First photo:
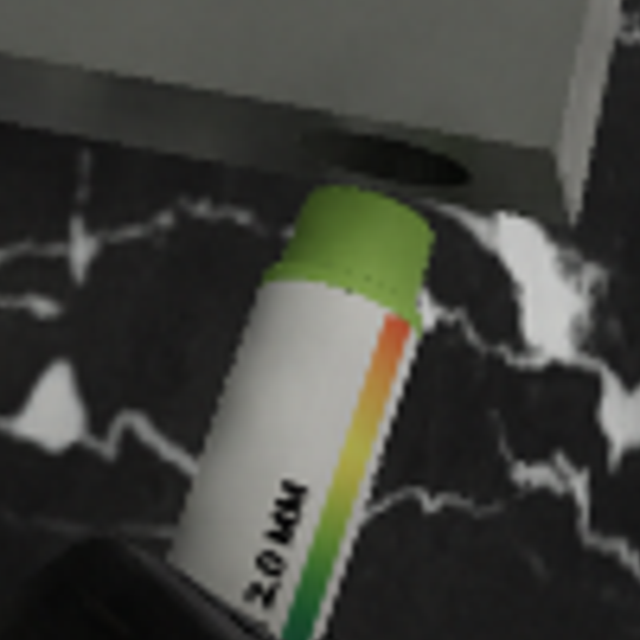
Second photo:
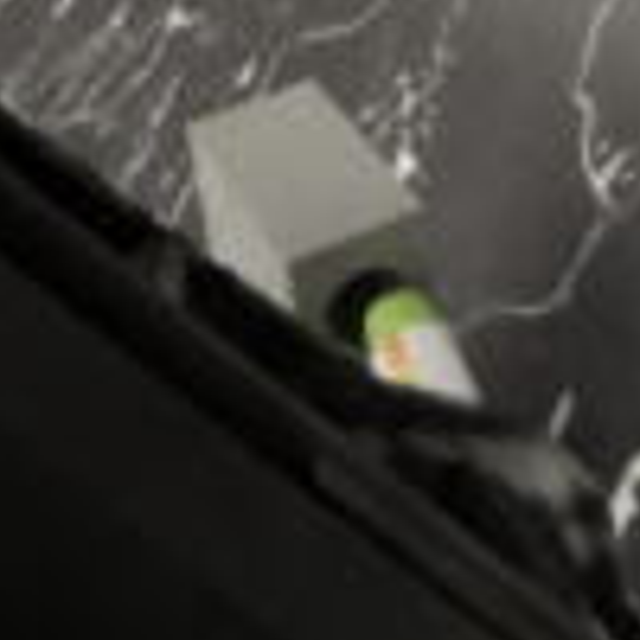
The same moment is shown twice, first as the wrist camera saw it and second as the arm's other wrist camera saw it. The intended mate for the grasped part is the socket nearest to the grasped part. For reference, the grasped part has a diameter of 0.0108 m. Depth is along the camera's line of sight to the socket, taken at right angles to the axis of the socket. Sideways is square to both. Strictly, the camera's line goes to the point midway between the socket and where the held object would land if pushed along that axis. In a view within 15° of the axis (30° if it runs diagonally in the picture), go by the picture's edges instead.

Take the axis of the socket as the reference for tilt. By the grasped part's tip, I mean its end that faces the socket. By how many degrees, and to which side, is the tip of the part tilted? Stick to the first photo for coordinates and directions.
5° to the right
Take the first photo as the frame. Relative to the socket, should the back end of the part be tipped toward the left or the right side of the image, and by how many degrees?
Toward the right side, 5 degrees
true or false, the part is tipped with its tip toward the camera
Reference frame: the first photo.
false
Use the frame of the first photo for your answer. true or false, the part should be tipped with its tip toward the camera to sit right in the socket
true
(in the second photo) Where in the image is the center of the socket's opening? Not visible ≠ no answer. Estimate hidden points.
(366, 306)
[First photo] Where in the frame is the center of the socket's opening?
(383, 159)
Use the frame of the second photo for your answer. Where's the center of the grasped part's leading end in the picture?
(396, 315)
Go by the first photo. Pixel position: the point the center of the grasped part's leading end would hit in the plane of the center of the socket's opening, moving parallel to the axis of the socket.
(381, 168)
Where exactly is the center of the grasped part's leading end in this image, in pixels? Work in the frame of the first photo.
(371, 215)
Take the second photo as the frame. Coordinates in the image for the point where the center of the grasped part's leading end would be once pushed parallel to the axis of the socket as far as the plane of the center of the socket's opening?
(385, 301)
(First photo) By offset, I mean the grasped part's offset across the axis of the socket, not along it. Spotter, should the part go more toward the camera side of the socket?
Yes
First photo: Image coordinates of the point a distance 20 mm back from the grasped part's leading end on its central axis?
(278, 493)
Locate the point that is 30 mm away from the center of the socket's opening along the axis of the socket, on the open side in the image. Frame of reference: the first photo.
(280, 610)
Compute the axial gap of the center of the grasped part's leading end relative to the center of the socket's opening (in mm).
3.2 mm
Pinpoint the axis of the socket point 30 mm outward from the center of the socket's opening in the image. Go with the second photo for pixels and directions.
(481, 458)
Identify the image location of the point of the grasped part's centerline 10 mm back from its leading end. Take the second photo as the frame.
(420, 371)
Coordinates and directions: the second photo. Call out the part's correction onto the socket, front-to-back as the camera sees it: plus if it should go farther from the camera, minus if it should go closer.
-1.6 mm
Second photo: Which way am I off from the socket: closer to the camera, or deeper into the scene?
Deeper into the scene.
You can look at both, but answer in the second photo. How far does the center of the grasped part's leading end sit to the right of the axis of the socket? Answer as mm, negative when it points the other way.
2.4
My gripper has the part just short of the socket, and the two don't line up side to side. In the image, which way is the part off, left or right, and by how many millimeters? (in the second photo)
Right, 2.4 mm
